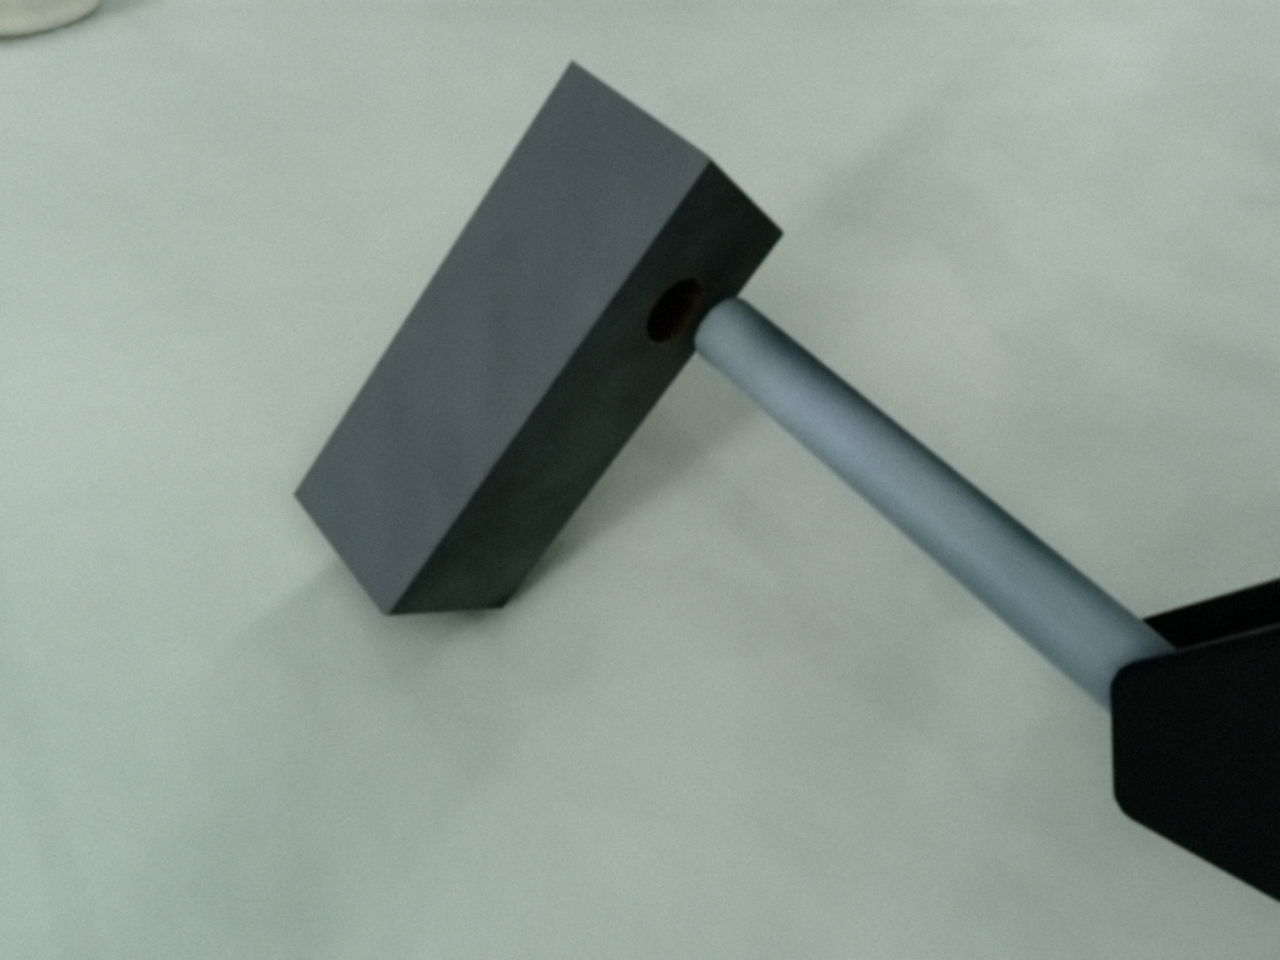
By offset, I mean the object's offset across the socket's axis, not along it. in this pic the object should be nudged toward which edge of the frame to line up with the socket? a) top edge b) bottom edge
b

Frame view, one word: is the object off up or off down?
up

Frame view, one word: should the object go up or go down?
down
